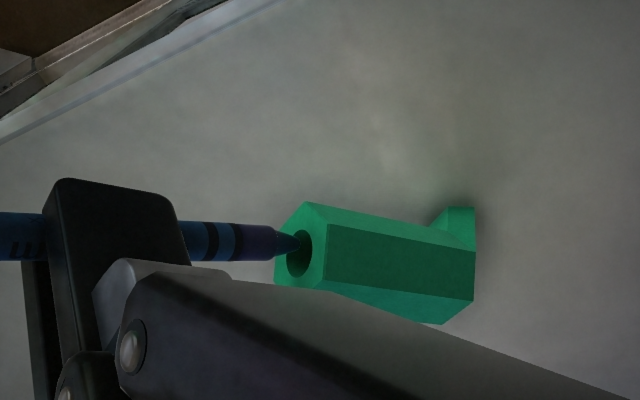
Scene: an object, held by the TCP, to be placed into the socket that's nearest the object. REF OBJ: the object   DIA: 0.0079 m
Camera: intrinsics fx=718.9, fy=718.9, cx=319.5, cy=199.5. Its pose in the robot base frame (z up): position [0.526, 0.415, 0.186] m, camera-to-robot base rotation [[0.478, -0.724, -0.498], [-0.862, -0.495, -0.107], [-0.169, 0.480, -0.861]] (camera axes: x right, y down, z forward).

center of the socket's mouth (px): (298, 253)

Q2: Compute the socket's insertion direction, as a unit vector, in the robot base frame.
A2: [0.00, -0.86, -0.51]
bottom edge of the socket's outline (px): (294, 277)
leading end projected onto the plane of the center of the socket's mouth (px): (300, 244)

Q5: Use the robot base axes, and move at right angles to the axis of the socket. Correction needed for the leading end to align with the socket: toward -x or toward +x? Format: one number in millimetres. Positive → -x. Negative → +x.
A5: 1.7
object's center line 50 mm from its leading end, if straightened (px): (73, 205)

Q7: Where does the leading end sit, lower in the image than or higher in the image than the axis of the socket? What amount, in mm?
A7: higher, 2.1 mm

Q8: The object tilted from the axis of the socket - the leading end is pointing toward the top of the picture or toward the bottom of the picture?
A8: up

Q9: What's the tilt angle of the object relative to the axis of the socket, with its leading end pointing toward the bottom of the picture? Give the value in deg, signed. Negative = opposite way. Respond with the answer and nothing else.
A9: -6
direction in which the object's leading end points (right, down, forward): [0.73, 0.06, 0.69]

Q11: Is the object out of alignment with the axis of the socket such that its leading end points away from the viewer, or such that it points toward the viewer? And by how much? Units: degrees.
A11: away, 11 degrees

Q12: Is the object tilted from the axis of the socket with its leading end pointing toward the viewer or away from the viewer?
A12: away
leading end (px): (298, 243)
